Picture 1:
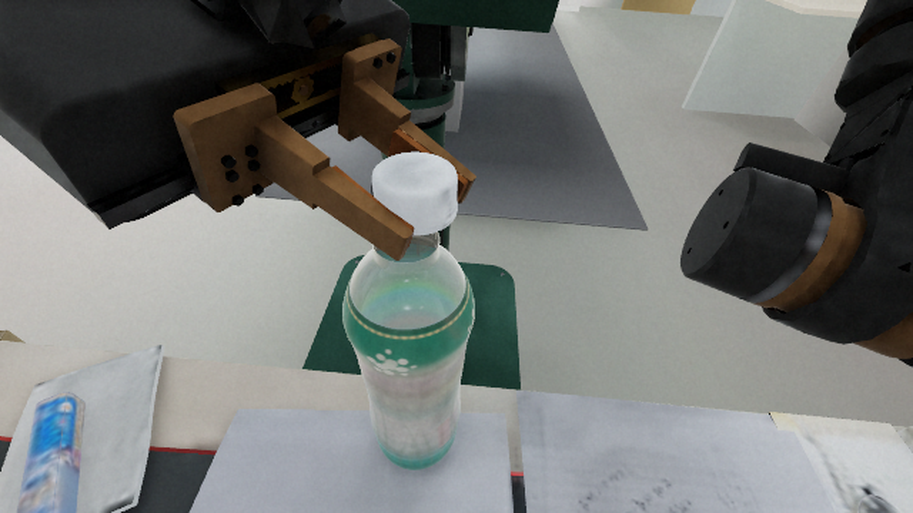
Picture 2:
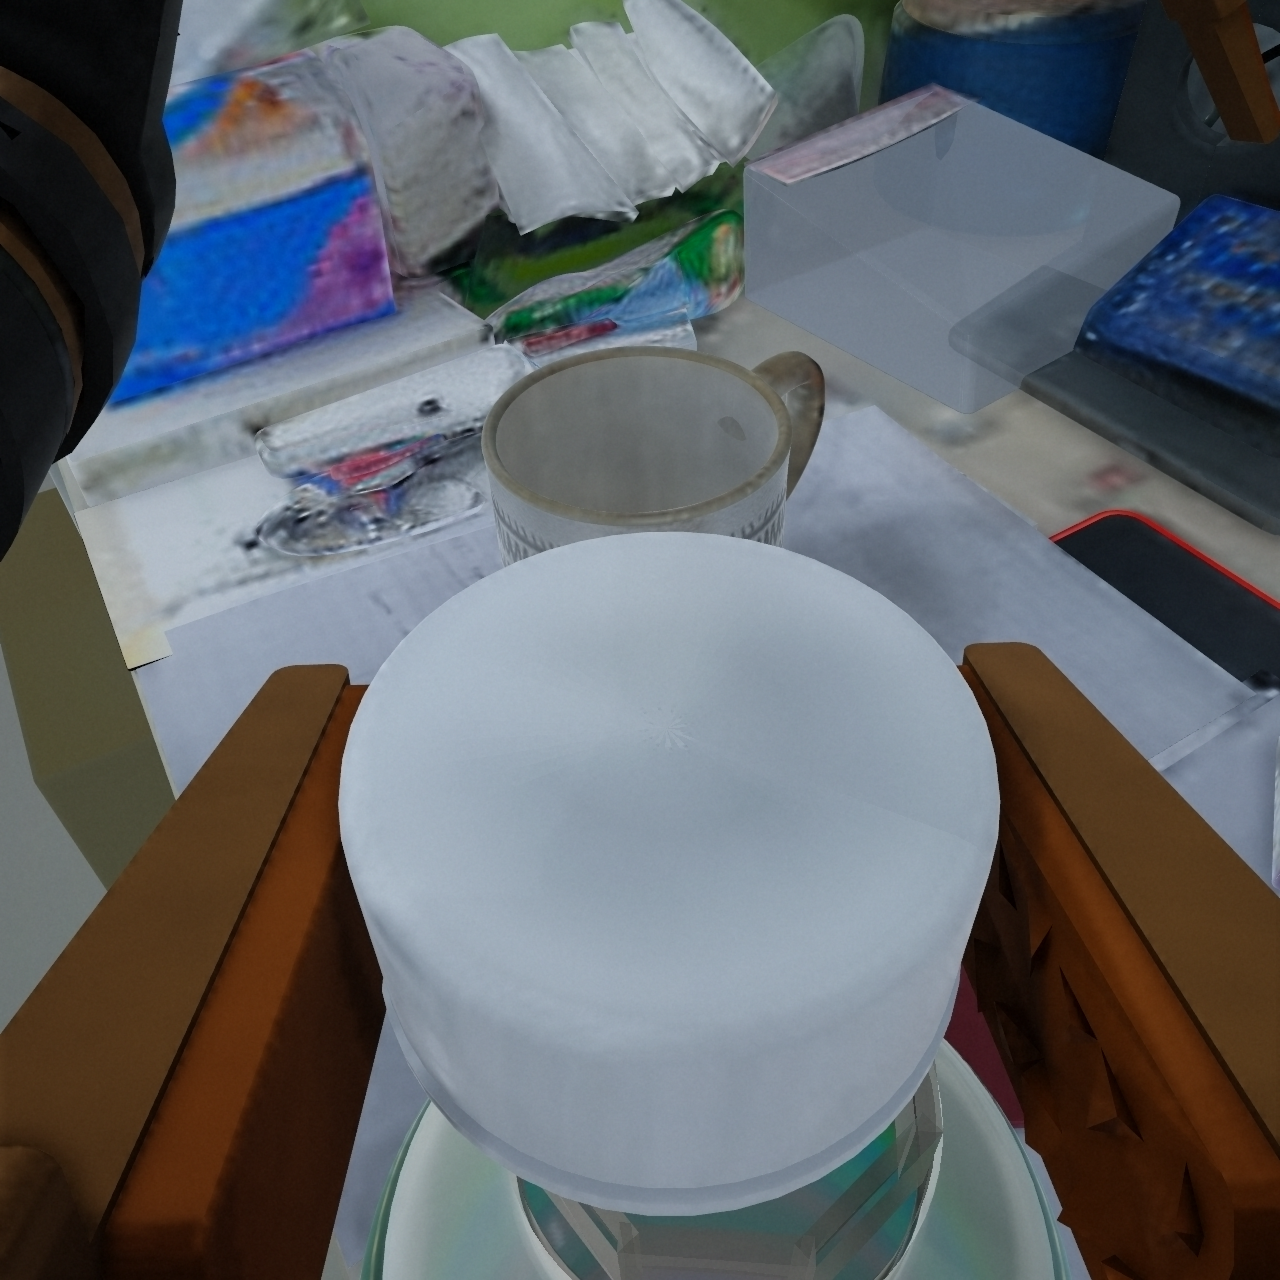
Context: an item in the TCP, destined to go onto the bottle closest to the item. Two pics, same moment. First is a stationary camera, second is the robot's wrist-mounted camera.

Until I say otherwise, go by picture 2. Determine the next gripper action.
Shift the item 3.0 mm to the right and 3.2 mm nearer to the camera. Then push it straight on.

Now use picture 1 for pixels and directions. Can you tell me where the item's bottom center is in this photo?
(416, 209)

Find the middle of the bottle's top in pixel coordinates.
(405, 222)

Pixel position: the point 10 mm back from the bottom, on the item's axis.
(415, 186)

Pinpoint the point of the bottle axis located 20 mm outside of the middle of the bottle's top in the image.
(402, 177)

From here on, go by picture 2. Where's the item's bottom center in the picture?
(667, 919)

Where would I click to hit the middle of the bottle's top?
(720, 1030)

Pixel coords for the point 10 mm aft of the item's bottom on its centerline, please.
(666, 809)

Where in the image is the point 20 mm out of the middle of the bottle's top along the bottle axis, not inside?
(730, 819)

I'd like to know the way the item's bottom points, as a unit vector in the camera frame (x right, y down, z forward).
[0.02, 0.70, 0.71]

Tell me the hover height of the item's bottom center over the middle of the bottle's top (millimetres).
6.3 mm

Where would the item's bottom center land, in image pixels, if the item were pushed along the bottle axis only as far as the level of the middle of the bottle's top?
(668, 976)

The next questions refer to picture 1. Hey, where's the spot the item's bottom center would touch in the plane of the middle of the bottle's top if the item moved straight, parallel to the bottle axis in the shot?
(416, 222)

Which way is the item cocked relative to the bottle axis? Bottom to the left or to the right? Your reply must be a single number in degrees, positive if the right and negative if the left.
0.6

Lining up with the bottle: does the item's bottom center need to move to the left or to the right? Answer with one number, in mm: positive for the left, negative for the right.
4.4
